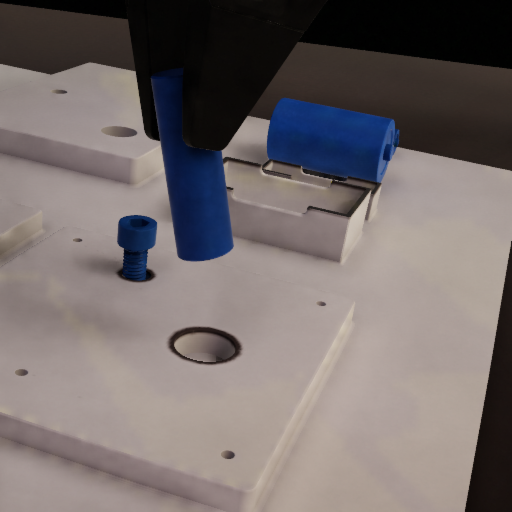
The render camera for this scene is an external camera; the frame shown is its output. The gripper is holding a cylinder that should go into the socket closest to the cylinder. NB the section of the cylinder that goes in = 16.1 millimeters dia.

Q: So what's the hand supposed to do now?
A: Tilt the cylinder's rear end 13 deg right and 5 deg toward the camera, pivoting on its bottom. Shift the cylinder 2.5 mm right and 5.4 mm away from the camera. Then slide it straight in.
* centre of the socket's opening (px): (205, 344)
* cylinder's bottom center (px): (206, 252)
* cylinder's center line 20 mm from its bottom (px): (196, 181)
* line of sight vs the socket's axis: 60 deg
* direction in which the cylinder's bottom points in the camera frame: [0.11, 0.94, 0.33]
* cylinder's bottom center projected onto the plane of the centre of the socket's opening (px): (195, 353)
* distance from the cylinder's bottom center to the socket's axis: 5.9 mm
